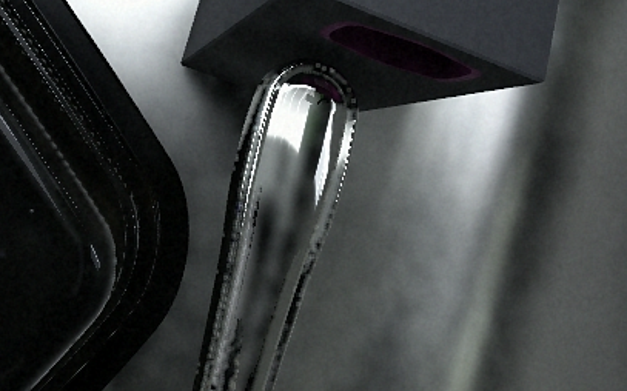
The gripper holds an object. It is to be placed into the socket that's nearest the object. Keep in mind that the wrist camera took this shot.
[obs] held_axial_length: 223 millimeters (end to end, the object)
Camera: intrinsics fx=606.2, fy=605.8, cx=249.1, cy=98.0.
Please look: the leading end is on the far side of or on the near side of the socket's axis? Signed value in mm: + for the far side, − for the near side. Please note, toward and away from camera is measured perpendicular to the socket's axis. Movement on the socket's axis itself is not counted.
10
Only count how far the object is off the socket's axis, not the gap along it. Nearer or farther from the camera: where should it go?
nearer
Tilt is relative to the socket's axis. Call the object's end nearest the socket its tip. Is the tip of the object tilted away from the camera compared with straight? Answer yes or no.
yes
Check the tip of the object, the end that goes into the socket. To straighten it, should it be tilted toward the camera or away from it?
Toward the camera
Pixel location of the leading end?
[318, 63]
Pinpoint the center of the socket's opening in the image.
[399, 54]
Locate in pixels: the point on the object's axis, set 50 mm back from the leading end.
[246, 337]
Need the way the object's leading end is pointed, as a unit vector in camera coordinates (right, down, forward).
[0.27, -0.93, 0.25]
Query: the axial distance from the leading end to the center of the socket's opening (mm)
2 mm
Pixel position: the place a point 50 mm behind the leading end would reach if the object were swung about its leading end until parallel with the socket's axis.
[249, 335]
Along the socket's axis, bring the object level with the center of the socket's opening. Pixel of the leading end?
[321, 53]
